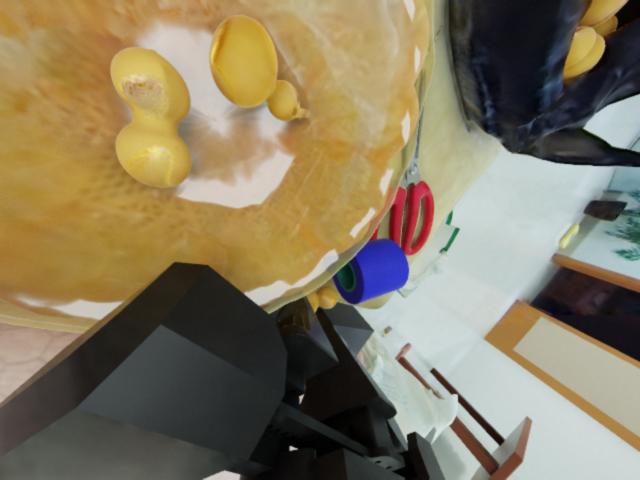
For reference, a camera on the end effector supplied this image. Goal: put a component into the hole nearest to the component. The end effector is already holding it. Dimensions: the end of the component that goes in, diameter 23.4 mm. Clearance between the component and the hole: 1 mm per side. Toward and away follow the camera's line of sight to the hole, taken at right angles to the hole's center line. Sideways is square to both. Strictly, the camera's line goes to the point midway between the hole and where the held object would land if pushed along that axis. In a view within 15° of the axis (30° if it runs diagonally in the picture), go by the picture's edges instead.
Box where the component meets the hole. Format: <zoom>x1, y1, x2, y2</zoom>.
<zoom>290, 240, 390, 340</zoom>
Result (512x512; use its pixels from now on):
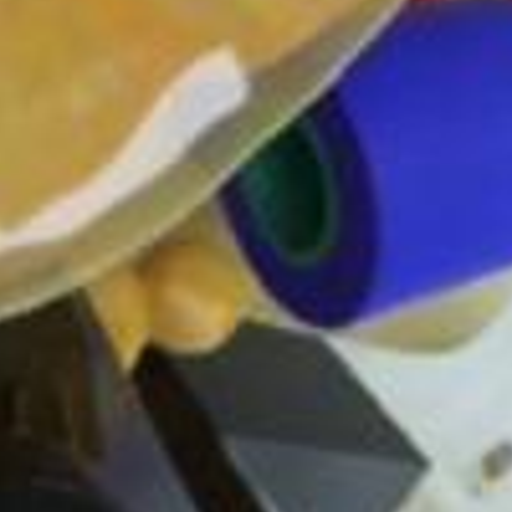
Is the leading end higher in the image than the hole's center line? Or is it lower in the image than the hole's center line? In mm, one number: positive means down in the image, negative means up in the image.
14.7
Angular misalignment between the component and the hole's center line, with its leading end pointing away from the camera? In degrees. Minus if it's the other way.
-15
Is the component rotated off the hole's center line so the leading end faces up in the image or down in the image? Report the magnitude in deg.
down, 5°
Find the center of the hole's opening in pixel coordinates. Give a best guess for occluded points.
(283, 179)
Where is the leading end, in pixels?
(248, 281)
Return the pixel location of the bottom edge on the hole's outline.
(305, 252)
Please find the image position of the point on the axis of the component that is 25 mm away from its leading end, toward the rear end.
(103, 309)
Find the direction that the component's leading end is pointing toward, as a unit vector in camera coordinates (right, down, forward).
[0.98, -0.14, 0.15]
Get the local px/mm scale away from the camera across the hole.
2.9
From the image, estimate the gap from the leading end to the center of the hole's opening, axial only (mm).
10.2 mm
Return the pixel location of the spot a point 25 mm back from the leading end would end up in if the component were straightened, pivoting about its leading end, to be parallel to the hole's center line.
(114, 323)
